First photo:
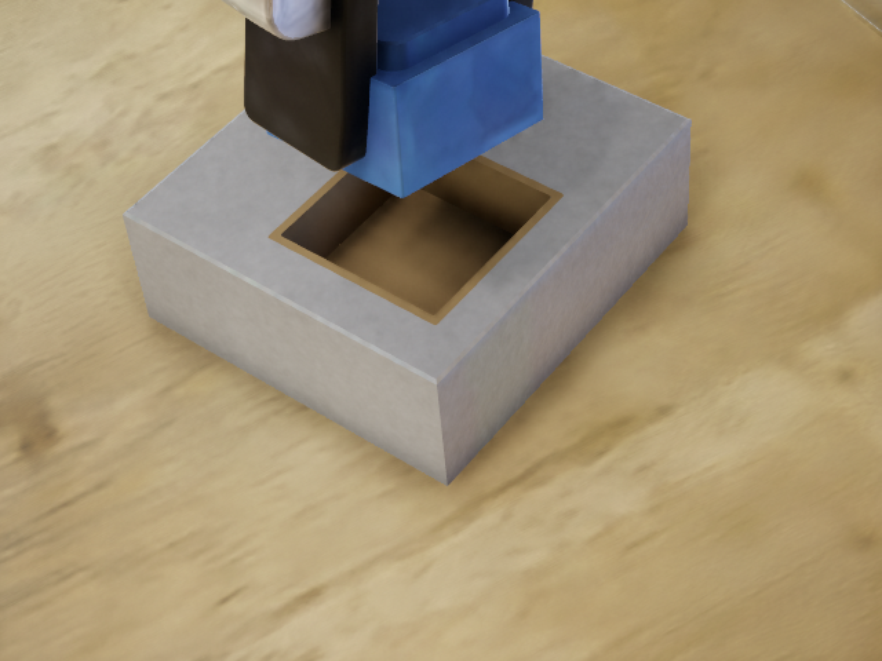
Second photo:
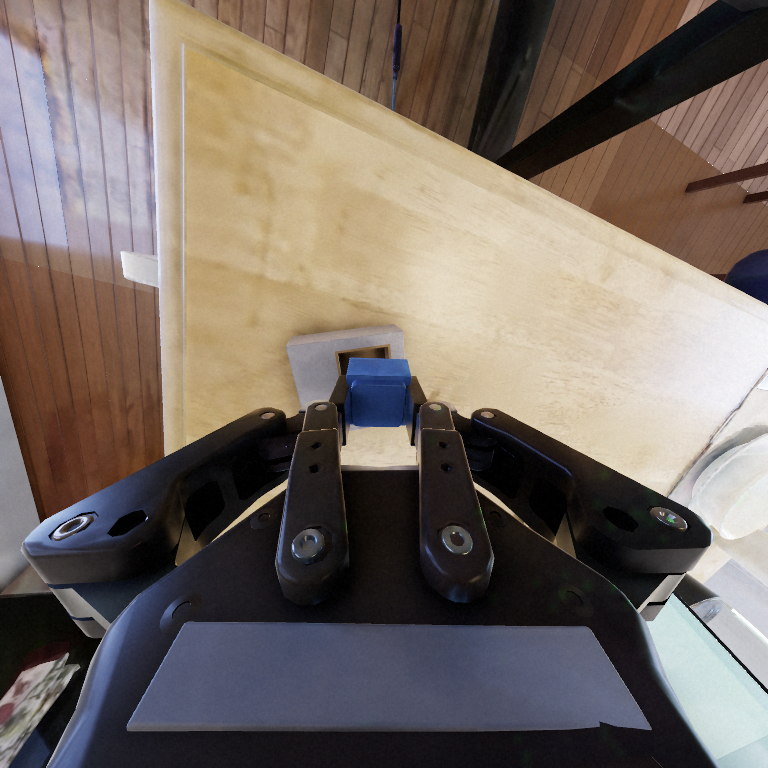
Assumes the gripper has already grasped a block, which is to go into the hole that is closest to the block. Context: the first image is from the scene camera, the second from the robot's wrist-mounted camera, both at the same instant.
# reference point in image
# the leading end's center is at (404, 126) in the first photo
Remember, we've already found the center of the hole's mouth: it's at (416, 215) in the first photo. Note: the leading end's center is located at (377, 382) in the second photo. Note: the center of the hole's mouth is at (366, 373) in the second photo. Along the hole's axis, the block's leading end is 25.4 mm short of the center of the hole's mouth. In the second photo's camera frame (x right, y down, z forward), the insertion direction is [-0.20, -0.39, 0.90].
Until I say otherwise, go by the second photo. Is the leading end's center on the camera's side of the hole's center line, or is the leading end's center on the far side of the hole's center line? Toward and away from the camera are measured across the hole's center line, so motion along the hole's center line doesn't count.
camera's side
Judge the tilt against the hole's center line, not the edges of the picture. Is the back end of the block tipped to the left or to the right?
left
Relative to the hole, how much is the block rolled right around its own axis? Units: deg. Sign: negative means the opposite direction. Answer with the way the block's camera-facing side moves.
7
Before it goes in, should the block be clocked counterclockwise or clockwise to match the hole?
counterclockwise
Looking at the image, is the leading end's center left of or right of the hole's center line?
right
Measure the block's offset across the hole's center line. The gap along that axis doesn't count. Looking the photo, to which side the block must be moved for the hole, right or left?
Left
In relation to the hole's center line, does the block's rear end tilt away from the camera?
yes
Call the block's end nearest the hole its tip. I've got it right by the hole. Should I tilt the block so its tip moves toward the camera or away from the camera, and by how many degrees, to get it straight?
Tip away from the camera, 5°
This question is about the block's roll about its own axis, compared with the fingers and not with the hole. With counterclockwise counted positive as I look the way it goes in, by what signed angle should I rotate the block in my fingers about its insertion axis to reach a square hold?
2°
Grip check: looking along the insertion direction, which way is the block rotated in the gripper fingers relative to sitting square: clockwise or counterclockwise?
Clockwise
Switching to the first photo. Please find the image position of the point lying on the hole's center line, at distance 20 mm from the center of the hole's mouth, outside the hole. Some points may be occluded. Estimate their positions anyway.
(407, 129)
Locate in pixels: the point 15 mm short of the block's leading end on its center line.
(398, 42)
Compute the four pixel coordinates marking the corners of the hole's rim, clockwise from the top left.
(279, 235), (399, 124), (551, 196), (434, 316)
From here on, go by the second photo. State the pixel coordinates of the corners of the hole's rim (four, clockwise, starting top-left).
(337, 353), (388, 346), (391, 391), (345, 399)
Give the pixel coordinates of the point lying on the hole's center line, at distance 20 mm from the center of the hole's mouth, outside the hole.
(370, 385)
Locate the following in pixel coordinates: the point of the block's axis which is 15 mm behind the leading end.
(378, 397)
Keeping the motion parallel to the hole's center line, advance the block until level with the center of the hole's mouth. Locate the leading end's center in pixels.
(371, 368)
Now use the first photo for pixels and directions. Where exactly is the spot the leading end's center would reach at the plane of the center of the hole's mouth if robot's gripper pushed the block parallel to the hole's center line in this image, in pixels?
(416, 237)
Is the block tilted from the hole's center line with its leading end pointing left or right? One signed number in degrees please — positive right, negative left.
-1
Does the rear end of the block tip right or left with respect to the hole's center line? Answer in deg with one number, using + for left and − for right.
-1
